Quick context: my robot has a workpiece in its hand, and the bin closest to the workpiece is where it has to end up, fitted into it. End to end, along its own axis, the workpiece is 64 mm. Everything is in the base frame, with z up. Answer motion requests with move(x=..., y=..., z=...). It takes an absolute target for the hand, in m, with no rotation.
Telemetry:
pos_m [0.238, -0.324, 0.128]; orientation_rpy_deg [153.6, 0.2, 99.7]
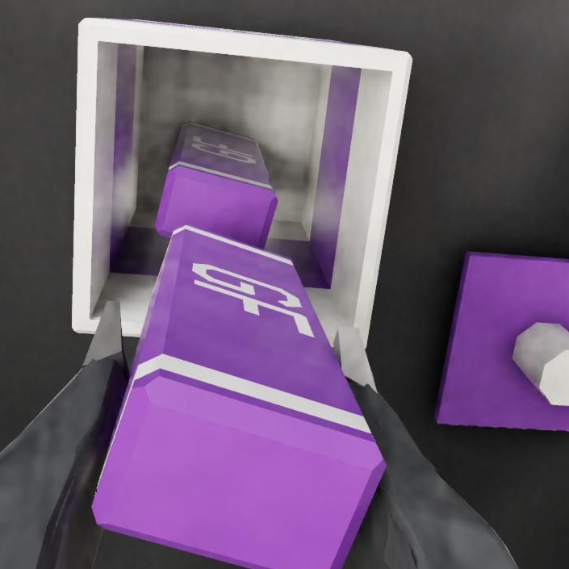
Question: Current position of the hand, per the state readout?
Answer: [0.238, -0.324, 0.128]
